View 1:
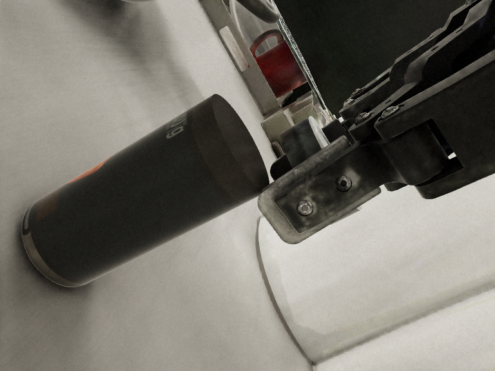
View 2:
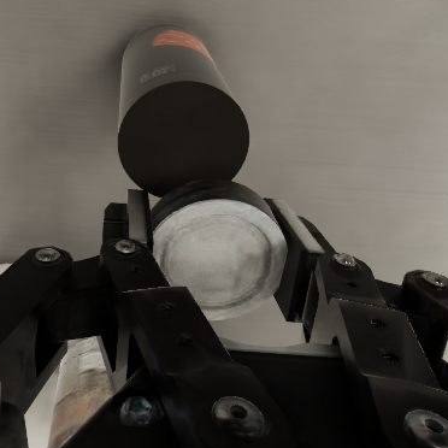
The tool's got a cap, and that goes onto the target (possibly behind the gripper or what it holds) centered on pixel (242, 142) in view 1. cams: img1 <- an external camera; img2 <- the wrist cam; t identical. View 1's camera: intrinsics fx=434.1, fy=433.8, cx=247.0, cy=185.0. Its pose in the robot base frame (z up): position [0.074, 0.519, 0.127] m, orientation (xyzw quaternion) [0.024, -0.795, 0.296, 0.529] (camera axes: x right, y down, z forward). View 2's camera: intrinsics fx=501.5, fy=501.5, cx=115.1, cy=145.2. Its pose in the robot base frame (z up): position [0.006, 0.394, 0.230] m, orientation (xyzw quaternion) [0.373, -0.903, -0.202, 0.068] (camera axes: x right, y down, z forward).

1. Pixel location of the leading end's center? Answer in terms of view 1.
[306, 178]
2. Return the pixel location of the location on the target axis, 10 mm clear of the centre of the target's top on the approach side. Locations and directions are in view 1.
[266, 129]
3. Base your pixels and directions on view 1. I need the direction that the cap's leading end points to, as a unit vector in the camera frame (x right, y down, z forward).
[-0.84, 0.47, 0.27]
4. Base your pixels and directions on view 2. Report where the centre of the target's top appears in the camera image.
[182, 144]
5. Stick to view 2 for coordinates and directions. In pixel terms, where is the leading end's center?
[208, 238]
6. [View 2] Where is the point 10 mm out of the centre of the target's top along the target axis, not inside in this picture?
[186, 158]
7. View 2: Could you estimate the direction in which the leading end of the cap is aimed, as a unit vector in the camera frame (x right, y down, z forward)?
[0.02, -0.39, 0.92]
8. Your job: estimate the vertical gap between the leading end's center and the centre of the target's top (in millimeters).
13 mm
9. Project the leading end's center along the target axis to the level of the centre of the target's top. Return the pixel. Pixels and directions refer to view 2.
[203, 215]
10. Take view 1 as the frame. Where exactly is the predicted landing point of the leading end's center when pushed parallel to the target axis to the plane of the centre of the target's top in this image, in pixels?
[277, 192]
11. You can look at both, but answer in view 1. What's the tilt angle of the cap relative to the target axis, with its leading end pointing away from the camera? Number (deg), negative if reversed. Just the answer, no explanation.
0
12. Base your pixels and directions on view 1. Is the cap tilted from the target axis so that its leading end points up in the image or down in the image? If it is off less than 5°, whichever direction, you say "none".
none
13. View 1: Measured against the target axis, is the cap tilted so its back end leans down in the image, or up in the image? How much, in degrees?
up, 1°
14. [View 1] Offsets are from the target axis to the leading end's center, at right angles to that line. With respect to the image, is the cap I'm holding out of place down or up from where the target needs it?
down
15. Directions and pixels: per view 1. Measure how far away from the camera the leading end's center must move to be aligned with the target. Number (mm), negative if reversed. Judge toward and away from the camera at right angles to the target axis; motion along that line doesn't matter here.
-13
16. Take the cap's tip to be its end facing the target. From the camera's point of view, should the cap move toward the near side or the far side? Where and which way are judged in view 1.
Toward the near side.
